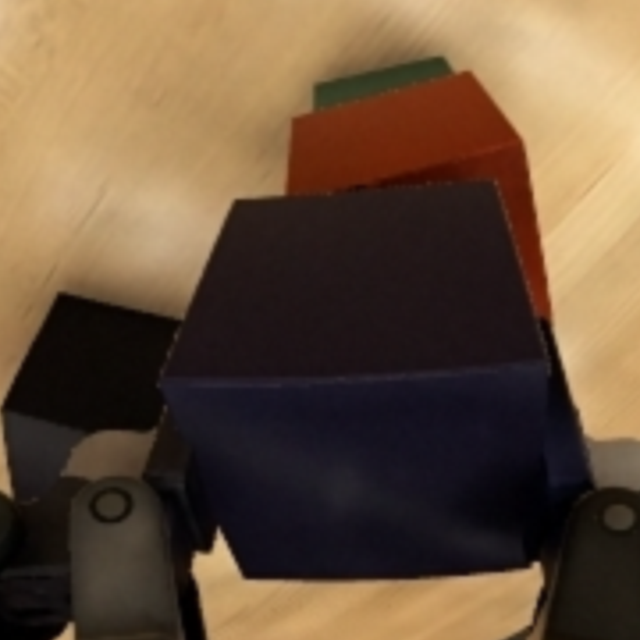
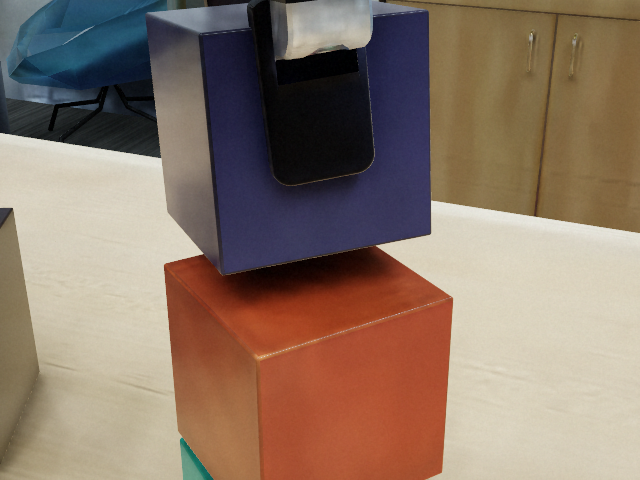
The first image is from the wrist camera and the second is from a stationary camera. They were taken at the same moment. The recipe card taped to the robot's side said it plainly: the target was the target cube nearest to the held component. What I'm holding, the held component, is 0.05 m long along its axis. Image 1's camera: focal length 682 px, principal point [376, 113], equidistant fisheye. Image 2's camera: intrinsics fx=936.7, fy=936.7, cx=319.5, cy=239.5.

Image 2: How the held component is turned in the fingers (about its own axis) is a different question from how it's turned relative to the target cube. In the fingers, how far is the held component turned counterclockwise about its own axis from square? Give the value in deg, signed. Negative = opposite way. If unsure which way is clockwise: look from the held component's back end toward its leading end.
6
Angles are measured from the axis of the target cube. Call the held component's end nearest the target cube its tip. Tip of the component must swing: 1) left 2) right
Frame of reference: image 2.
1
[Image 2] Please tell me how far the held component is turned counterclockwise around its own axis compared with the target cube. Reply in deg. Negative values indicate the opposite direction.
-8
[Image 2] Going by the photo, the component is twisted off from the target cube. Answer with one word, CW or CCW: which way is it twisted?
CW
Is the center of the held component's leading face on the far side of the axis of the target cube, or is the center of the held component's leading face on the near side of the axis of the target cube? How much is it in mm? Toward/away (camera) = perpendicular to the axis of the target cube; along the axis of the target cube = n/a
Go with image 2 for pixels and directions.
far side, 12 mm
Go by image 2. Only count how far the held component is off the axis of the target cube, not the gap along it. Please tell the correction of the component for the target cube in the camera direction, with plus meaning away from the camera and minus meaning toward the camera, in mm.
-12 mm
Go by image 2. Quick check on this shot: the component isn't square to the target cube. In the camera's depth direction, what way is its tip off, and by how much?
Toward the camera, 6°
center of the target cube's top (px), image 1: [430, 273]
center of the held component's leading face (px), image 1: [376, 297]
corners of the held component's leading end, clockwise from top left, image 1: [232, 197], [496, 176], [499, 377], [278, 390]
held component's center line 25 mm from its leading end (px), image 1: [372, 383]
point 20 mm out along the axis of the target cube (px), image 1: [447, 331]
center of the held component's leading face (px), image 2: [292, 224]
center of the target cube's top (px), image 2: [303, 279]
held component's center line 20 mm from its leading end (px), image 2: [286, 143]
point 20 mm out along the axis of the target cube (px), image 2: [302, 200]
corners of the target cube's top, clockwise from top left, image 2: [161, 262], [339, 218], [456, 297], [256, 359]
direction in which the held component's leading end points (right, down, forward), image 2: [0.05, 0.94, 0.34]
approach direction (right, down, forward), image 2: [0.00, 0.90, 0.43]
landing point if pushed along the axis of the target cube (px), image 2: [292, 256]
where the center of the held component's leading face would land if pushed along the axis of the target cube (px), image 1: [372, 274]
